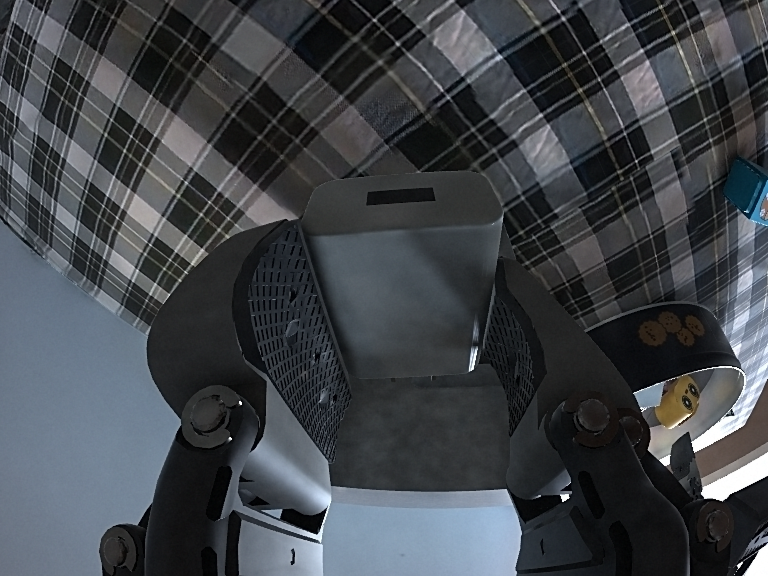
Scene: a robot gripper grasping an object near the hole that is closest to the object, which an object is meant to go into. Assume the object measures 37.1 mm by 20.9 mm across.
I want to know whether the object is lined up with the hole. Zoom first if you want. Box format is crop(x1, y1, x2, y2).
crop(190, 170, 550, 530)
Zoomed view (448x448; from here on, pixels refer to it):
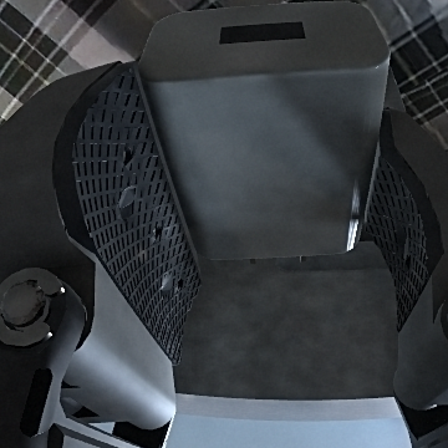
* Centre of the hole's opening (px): [338, 237]
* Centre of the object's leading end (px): [278, 255]
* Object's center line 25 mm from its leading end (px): [274, 194]
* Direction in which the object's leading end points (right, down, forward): [0.10, 0.71, 0.69]
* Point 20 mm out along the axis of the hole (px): [343, 191]
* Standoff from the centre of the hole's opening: 8 mm
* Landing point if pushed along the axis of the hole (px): [279, 271]
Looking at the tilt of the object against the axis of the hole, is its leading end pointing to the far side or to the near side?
Far side
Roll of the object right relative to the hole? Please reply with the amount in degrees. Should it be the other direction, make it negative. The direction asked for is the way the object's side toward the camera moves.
4
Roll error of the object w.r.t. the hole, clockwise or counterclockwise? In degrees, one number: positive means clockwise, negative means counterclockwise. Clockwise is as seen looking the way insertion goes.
-4
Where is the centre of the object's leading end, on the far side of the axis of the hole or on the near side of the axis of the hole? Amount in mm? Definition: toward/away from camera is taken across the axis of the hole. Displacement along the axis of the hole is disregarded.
Near side, 12 mm
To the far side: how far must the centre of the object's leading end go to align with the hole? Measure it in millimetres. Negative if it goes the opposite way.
12
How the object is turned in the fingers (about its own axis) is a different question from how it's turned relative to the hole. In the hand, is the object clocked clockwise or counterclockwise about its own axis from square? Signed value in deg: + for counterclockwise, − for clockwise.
0
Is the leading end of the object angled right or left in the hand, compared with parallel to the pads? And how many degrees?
0°
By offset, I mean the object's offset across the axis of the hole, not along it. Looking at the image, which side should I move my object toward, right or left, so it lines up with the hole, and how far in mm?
Right, 16 mm
